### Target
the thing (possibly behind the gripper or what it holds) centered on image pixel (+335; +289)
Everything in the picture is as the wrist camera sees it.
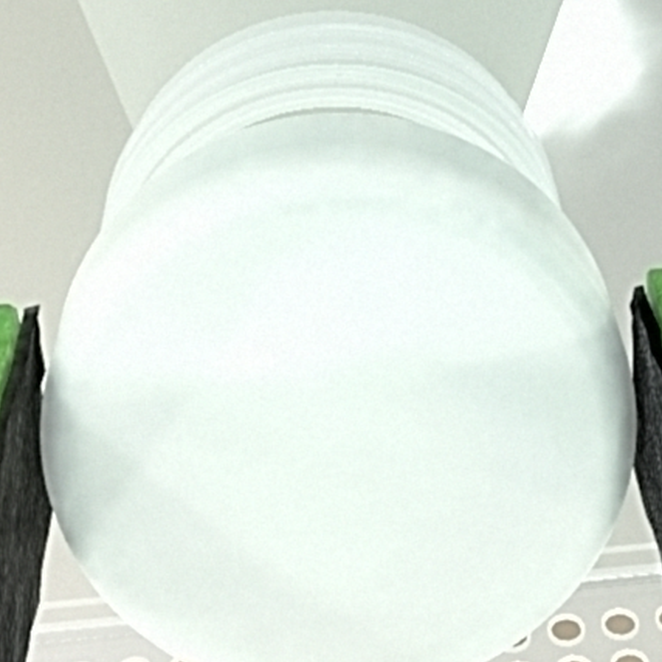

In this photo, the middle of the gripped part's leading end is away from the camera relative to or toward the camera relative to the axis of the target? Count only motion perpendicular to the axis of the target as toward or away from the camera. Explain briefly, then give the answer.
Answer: Leading end at [338, 371], target at [335, 289]
Gap along the axis ≈ 3.7 mm
Pushed straight on, it lands at [337, 350]
Its miss has a component of 61.1 px away from the camera
Scale that way ≈ 9.11 px/mm
Offset = 61.1 / 9.11 = 6.7 mm
Answer: away

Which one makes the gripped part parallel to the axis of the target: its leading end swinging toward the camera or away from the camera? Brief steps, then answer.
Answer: If it were straight, the gripped part would be seen about 33° from end-on
It's seen about 29° from end-on
Its tail end leans 33 - 29 = 4° toward the camera, so its leading end points away from the camera
Answer: toward

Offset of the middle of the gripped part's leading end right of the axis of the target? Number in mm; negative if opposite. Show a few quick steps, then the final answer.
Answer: Leading end at [338, 371], target at [335, 289]
Gap along the axis ≈ 3.7 mm
Pushed straight on, it lands at [337, 350]
Its miss has a component of 1.0 px right
Scale that way ≈ 10.43 px/mm
Offset = 1.0 / 10.43 = 0.1 mm
Answer: 0.1
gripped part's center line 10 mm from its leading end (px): [340, 428]
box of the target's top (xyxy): [95, 69, 570, 490]
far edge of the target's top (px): [341, 492]
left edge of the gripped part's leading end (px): [57, 382]
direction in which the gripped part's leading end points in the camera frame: [-0.04, -0.26, 0.96]
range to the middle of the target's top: 16.6 cm
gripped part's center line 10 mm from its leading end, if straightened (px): [340, 434]
